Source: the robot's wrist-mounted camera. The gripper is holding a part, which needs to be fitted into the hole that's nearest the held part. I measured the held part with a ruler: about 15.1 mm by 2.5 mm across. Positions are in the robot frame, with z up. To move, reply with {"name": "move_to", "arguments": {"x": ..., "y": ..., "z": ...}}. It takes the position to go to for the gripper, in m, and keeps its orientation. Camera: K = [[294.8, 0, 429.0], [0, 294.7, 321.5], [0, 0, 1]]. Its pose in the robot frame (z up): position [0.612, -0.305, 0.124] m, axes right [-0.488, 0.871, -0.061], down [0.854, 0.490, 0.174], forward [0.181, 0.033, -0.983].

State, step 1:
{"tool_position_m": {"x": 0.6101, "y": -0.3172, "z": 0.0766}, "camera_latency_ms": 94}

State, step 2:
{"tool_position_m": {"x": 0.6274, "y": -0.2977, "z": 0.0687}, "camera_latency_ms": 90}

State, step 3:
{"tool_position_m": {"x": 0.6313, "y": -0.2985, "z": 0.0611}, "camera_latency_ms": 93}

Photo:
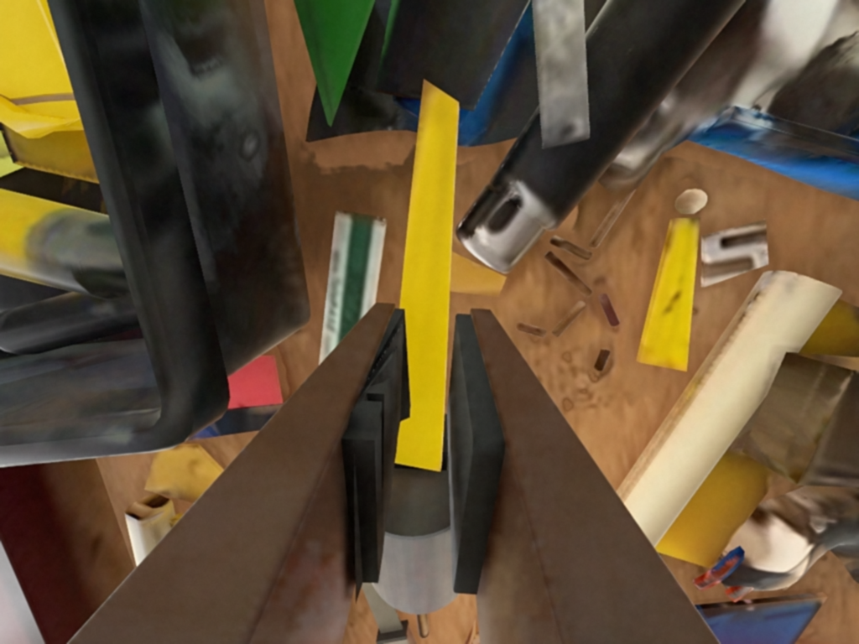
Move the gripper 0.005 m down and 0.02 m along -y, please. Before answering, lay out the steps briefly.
Now at {"x": 0.6313, "y": -0.2985, "z": 0.0611}
Move by {"x": 0.0000, "y": -0.0200, "z": -0.0050}
x: 0.6313 + 0.0000 = 0.6313
y: -0.2985 - 0.0200 = -0.3185
z: 0.0611 - 0.0050 = 0.0561
Answer: {"name": "move_to", "arguments": {"x": 0.6313, "y": -0.3185, "z": 0.0561}}

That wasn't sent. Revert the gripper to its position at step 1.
{"name": "move_to", "arguments": {"x": 0.6101, "y": -0.3172, "z": 0.0766}}

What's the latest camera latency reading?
93 ms
